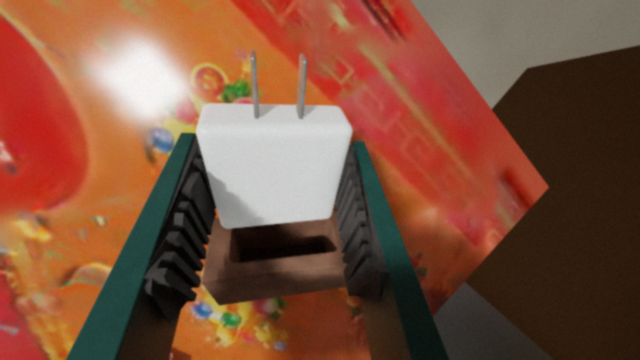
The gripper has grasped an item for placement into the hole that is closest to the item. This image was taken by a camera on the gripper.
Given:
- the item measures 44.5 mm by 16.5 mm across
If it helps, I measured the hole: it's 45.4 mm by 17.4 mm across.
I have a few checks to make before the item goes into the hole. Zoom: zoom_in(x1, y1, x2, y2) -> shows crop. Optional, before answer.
zoom_in(100, 0, 410, 310)
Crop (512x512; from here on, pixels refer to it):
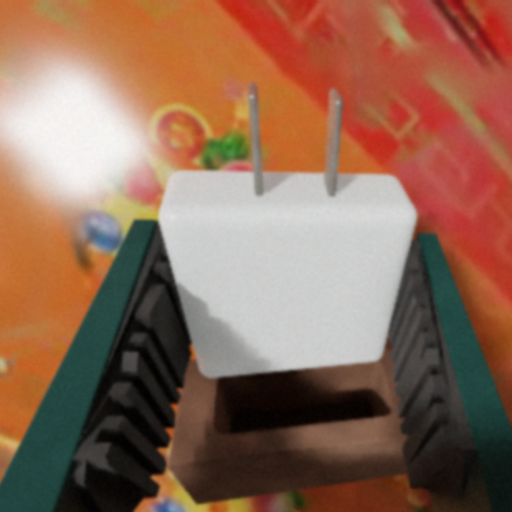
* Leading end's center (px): x=294, y=348
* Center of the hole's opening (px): x=305, y=393
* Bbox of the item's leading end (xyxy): [202, 321, 381, 382]
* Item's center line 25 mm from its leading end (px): x=294, y=275
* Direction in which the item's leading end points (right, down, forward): [-0.12, 0.73, 0.67]
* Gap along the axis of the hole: 8.9 mm
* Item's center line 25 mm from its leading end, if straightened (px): x=292, y=282
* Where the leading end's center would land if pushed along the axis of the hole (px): x=294, y=366

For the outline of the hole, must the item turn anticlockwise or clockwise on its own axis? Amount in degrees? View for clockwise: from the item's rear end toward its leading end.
2° clockwise

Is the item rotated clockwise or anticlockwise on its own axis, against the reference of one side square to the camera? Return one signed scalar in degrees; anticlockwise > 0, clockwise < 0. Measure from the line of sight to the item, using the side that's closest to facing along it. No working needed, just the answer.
5

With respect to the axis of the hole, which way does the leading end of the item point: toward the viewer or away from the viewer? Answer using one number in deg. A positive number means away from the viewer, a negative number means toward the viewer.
-5

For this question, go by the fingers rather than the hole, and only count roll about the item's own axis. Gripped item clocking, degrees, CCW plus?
+6°

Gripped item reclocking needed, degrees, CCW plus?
-6°

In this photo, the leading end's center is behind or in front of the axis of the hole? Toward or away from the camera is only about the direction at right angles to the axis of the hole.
Behind

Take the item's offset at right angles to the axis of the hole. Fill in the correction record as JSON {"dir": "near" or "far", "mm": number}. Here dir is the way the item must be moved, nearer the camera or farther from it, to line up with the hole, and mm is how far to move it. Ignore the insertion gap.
{"dir": "near", "mm": 8.2}
